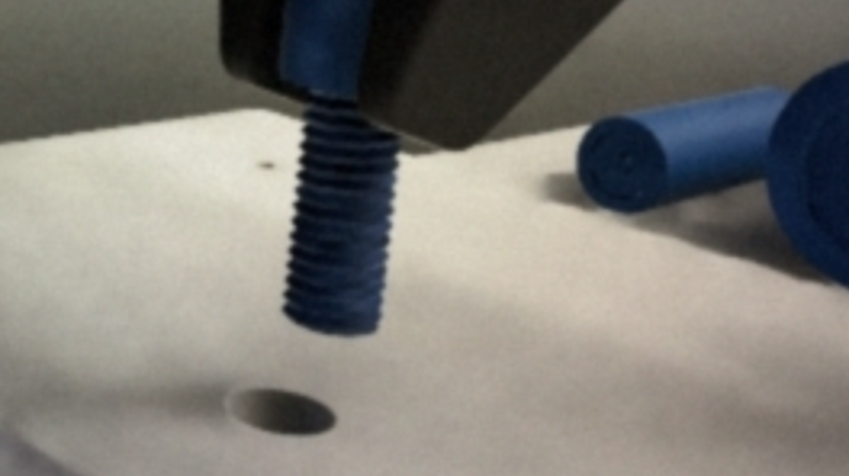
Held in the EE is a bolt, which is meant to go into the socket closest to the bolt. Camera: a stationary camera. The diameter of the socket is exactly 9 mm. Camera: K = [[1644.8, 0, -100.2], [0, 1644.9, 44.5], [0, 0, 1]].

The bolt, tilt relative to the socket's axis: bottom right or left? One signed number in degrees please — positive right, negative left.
1
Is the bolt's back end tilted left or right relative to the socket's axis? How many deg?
1 degree left
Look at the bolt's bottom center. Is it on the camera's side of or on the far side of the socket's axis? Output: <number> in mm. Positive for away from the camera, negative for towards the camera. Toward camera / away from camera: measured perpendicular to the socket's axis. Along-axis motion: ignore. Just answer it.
2.2
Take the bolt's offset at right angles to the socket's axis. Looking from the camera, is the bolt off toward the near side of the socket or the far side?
Far side
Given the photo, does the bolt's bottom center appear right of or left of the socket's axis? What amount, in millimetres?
3.1 mm right
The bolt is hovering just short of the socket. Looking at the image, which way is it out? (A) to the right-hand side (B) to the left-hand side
A
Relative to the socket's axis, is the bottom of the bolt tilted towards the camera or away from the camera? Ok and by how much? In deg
1 degree towards
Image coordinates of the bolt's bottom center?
[330, 320]
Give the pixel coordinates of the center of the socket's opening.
[280, 410]
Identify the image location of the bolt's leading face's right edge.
[380, 327]
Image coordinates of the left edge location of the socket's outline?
[225, 400]
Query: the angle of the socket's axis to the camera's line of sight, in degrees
67
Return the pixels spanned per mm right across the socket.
12.3
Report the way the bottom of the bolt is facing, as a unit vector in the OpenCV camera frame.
[-0.05, 0.98, 0.19]
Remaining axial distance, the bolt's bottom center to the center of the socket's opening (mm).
7.8 mm
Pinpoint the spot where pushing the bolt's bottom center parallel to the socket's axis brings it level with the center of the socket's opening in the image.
[319, 406]
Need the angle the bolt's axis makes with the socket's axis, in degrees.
1
